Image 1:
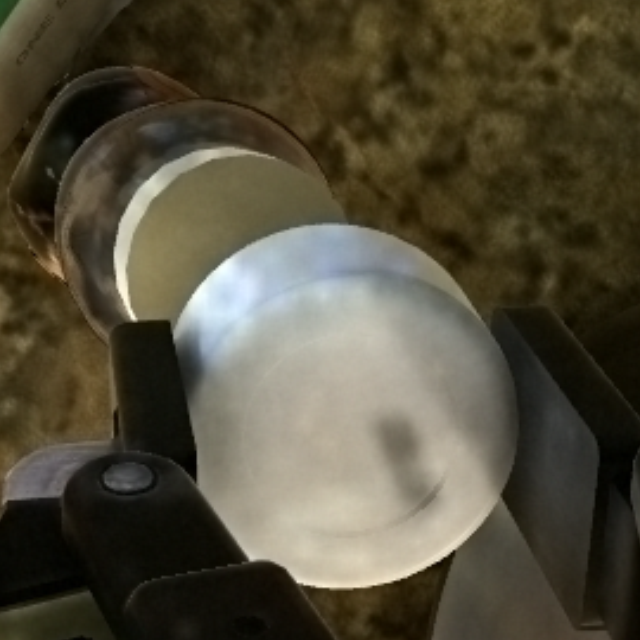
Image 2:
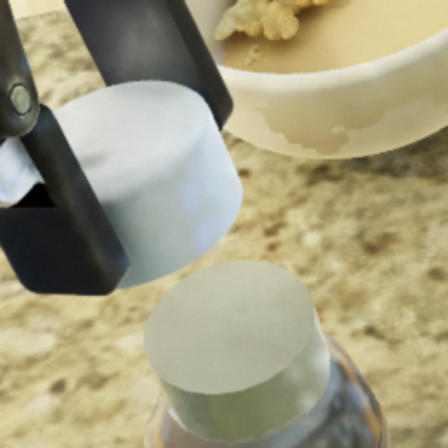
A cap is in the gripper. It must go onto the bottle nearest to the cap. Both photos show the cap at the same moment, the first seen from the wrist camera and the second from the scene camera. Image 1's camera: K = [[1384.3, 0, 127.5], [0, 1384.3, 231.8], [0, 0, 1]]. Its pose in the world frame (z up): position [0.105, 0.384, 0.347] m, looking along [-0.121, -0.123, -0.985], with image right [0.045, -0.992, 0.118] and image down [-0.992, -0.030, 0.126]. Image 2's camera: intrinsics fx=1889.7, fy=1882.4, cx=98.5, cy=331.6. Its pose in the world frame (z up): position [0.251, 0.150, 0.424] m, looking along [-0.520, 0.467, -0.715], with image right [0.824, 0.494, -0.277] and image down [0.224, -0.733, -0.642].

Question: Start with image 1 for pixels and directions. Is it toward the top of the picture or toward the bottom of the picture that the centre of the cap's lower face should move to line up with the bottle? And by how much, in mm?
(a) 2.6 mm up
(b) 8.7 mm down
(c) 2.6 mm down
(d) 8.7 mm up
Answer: d
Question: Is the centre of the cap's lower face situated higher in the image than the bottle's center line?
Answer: No
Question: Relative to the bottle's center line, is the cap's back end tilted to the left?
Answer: Yes
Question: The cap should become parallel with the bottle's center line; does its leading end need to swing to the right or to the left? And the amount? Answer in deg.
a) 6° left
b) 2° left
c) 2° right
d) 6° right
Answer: a
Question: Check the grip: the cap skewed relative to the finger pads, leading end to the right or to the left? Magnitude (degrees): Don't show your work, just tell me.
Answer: Right, 1°
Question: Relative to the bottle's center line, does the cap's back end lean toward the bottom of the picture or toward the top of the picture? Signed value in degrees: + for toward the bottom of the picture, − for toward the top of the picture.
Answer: 6
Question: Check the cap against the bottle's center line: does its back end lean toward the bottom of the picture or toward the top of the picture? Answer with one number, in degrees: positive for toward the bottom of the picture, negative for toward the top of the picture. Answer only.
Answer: 6
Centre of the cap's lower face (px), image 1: [324, 379]
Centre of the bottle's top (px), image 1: [242, 272]
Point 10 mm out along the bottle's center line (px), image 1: [256, 283]
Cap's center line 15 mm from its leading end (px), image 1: [344, 423]
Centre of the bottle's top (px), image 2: [227, 324]
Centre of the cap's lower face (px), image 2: [139, 219]
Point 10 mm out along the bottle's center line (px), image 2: [216, 292]
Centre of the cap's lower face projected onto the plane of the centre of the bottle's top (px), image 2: [181, 331]
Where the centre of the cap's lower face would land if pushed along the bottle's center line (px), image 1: [268, 329]
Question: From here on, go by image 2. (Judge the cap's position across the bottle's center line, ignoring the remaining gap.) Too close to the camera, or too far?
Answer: Too far.
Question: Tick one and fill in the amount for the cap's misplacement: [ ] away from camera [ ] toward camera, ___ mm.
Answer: Away from camera, 2.7 mm
